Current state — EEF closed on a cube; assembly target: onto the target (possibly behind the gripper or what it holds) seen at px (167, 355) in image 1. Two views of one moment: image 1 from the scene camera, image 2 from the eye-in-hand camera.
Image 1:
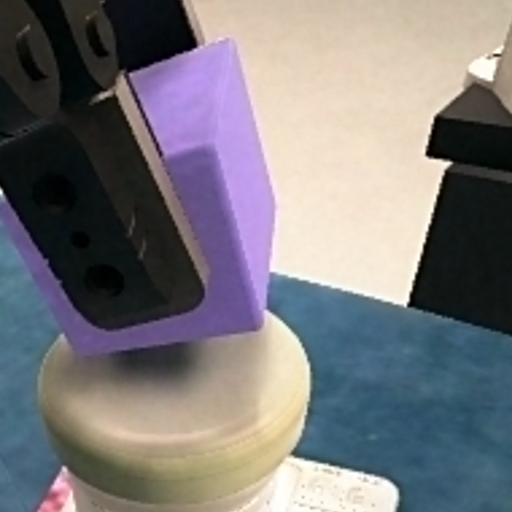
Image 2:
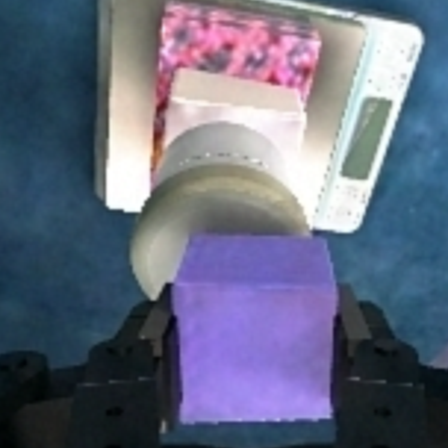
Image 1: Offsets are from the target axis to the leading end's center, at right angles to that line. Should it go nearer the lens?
Yes
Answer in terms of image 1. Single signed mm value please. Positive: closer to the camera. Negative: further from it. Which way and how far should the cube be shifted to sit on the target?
9.8
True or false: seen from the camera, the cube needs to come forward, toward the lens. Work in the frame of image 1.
True
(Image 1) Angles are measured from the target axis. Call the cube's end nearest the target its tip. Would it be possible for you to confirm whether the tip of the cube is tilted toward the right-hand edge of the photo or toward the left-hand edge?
It is tilted toward the right-hand edge.
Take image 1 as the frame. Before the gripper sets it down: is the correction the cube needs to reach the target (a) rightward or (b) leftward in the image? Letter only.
b
